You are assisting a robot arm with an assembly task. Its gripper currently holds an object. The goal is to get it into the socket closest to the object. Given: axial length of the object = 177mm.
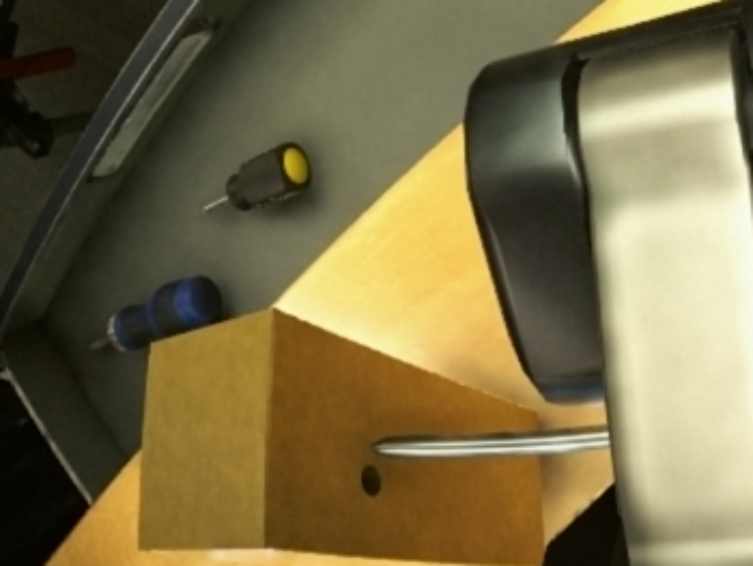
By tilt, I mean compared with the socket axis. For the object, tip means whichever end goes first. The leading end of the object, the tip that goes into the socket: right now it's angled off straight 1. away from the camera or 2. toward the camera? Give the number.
2
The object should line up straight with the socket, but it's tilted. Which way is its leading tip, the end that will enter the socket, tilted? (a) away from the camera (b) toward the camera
b
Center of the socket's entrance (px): [371, 480]
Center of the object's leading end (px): [372, 447]
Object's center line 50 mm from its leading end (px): [594, 432]
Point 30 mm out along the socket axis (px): [488, 466]
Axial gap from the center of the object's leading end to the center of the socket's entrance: 1.5 mm
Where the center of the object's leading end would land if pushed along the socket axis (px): [367, 448]
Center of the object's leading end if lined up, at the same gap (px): [376, 480]
